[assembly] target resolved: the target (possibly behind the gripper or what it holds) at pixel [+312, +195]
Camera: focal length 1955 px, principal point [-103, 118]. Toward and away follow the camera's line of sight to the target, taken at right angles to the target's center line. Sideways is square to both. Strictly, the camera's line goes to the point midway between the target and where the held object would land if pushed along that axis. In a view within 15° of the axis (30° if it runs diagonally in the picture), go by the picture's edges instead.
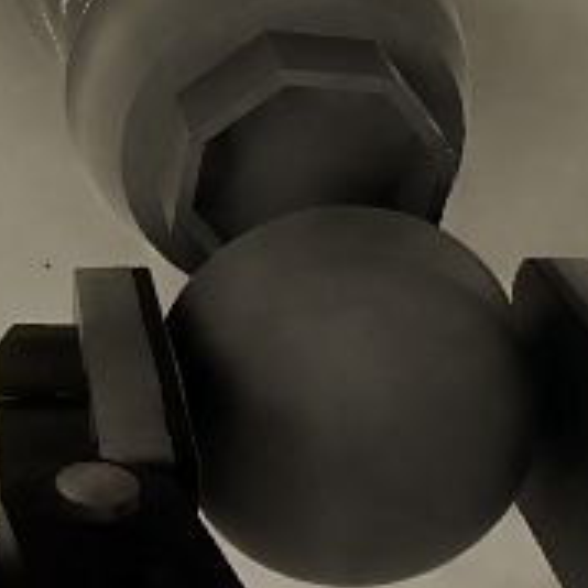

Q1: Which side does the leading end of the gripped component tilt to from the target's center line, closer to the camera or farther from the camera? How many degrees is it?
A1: Farther, 7°
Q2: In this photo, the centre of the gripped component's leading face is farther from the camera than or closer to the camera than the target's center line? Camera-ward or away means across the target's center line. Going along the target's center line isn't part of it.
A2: Farther
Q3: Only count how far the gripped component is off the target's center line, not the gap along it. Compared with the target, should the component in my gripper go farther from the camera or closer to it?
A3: It should go closer to the camera.
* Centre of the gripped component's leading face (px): [336, 378]
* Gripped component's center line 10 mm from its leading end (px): [360, 434]
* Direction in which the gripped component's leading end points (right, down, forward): [0.02, -0.32, 0.95]
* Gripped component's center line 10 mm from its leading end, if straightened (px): [364, 447]
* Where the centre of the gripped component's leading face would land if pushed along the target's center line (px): [309, 313]
